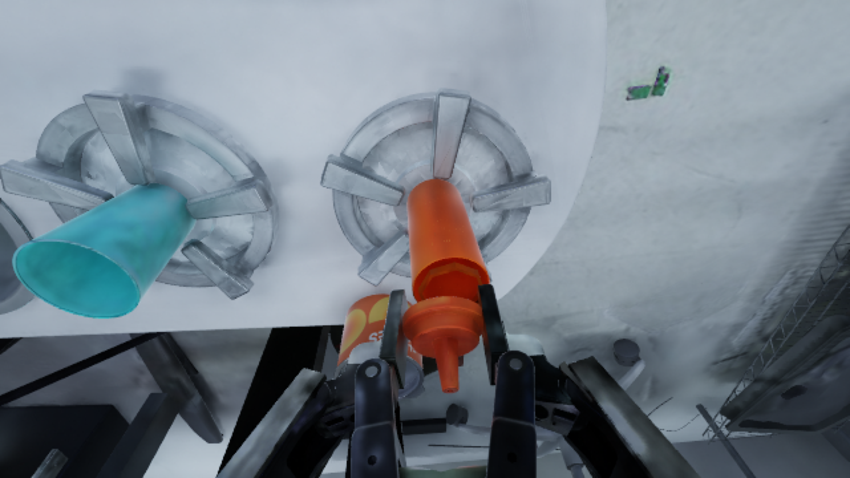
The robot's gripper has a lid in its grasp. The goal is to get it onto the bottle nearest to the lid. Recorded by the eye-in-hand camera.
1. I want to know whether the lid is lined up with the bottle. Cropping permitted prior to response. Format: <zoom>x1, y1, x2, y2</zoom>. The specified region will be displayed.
<zoom>340, 230, 550, 440</zoom>
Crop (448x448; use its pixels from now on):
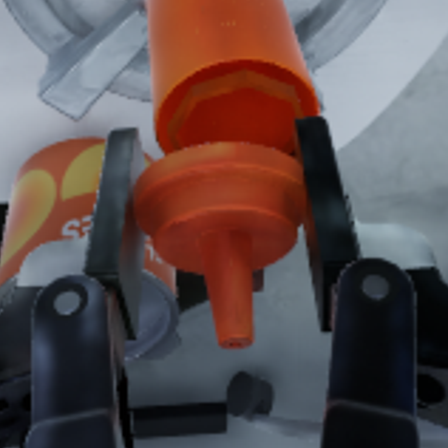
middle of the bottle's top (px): [239, 136]
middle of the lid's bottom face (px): [221, 188]
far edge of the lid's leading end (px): [229, 228]
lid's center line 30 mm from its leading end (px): [230, 343]
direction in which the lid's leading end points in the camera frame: [-0.02, -0.74, 0.67]
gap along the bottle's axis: 8.7 mm
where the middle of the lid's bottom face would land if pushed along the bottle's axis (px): [216, 157]
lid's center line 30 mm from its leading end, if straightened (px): [239, 323]
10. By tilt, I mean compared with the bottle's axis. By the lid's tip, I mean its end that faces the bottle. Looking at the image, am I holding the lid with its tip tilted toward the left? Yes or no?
No
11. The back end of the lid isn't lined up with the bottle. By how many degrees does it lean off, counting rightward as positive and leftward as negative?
-4°
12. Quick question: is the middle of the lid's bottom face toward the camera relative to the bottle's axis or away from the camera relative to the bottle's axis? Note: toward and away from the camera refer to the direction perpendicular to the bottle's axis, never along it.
away
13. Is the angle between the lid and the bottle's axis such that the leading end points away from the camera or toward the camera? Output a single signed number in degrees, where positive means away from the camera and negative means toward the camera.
-13
